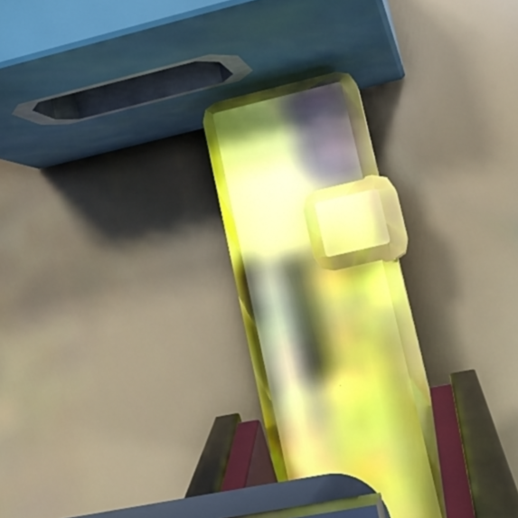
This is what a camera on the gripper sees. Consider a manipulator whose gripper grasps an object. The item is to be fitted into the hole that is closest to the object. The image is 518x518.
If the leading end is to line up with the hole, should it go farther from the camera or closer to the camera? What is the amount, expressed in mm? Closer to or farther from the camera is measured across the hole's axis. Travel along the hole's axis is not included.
6.6 mm closer
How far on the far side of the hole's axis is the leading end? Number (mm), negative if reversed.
6.6
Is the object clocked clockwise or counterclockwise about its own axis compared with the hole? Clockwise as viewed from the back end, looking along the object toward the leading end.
clockwise
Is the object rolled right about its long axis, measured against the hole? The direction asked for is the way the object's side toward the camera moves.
yes
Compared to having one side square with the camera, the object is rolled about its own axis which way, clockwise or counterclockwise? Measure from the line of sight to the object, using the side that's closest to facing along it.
counterclockwise
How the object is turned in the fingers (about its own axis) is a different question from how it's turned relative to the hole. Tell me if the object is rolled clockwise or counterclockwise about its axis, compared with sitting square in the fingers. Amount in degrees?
1° clockwise
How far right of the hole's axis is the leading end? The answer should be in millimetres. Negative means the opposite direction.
21.5
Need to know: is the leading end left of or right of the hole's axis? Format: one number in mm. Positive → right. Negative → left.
21.5
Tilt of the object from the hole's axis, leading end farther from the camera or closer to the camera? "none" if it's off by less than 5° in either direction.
none
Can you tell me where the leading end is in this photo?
(278, 91)
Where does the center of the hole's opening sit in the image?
(133, 92)
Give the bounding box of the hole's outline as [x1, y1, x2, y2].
[32, 61, 233, 119]
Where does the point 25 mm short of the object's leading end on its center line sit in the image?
(312, 247)
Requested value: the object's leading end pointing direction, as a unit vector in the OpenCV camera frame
[-0.21, -0.96, 0.16]
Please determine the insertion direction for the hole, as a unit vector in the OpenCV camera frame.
[-0.20, -0.97, 0.15]
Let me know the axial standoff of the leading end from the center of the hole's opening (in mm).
2.3
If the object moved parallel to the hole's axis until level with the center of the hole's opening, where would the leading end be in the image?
(275, 76)
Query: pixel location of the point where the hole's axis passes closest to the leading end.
(136, 107)
